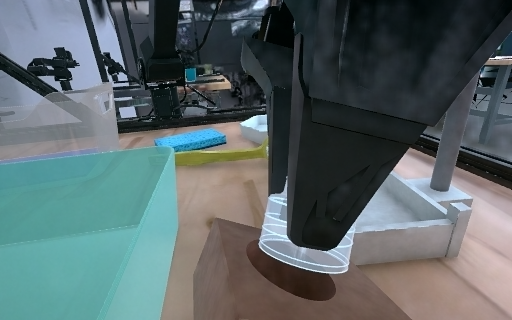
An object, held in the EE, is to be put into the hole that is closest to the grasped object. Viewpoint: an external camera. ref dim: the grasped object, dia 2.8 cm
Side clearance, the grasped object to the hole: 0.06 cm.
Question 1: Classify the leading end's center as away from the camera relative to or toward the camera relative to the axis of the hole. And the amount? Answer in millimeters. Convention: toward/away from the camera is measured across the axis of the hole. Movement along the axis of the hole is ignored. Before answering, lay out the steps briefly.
Leading end at (301, 254), hole at (290, 265)
Gap along the axis ≈ 3.9 mm
Pushed straight in, it lands at (296, 265)
Its miss has a component of 3.1 px away from the camera
Scale that way ≈ 1.37 px/mm
Offset = 3.1 / 1.37 = 2.3 mm
So: Away, 2.3 mm

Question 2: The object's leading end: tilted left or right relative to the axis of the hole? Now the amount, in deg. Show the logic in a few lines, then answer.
Leading end at (301, 254)
10 mm back along its center line: (307, 222)
If it were straight, that would be at (313, 225)
The difference has a component of 6.8 px left
At about 3.35 px/mm, that's 6.8 / 3.35 = 2.0 mm
Its rear end leans asin(2.0 / 10) = 12° that way, so its leading end points right
So: Right, 12°

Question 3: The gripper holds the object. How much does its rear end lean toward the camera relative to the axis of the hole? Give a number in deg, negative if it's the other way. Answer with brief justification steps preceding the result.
Leading end at (301, 254)
10 mm back along its center line: (307, 222)
If it were straight, that would be at (313, 225)
The difference has a component of 0.9 px away from the camera
At about 0.81 px/mm, that's 0.9 / 0.81 = 1.1 mm
Its rear end leans asin(1.1 / 10) = 6° that way, so its leading end points toward the camera
So: -6
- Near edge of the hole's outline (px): (279, 287)
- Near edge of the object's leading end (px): (295, 267)
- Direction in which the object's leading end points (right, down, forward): [-0.21, 0.98, -0.07]
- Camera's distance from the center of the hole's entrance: 8.3 cm
